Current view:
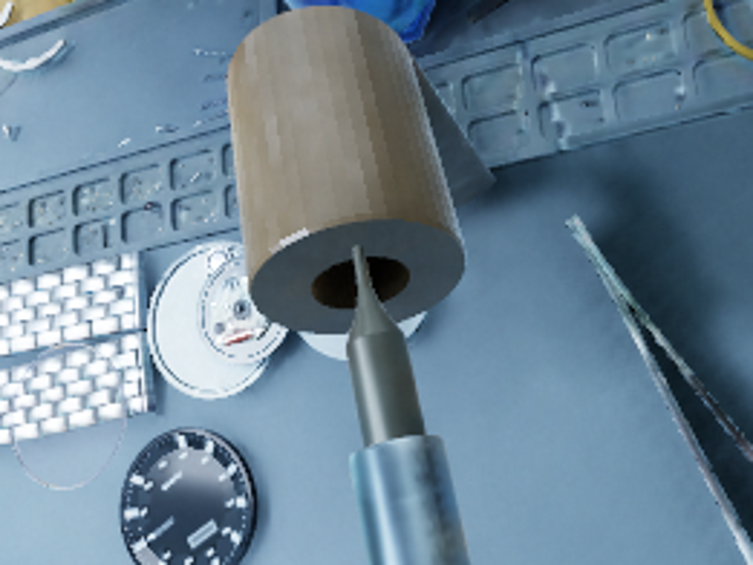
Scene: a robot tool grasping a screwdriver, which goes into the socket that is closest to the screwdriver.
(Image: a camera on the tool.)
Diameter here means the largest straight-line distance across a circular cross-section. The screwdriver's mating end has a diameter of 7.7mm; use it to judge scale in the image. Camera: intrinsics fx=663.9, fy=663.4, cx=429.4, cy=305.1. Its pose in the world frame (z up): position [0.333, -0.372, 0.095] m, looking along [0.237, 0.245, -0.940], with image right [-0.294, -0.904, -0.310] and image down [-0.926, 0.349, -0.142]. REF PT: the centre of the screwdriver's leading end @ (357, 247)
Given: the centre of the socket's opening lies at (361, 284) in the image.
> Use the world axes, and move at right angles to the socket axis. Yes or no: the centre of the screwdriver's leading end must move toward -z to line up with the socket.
yes
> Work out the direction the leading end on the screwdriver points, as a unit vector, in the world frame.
[0.99, -0.04, -0.14]
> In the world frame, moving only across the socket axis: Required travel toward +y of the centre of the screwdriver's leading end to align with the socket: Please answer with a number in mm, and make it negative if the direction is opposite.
3.9
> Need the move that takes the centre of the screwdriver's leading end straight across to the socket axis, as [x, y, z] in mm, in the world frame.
[-2.1, 3.9, -8.5]
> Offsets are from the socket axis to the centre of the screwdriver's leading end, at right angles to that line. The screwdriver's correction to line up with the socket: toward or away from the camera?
Away
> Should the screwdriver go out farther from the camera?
Yes
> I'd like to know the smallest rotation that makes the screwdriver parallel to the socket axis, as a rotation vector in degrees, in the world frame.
[1, 6, 2]
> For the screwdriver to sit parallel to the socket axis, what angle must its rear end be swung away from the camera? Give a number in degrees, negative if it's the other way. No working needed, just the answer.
-6
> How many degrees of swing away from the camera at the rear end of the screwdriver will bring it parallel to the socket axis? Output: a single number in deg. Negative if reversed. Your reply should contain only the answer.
-6
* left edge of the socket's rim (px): (311, 293)
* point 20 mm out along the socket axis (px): (397, 472)
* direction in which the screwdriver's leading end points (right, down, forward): [-0.21, -0.91, 0.36]
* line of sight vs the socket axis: 60°
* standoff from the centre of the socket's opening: 1.7 mm
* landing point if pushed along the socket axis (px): (354, 232)
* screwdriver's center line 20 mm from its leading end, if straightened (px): (399, 463)
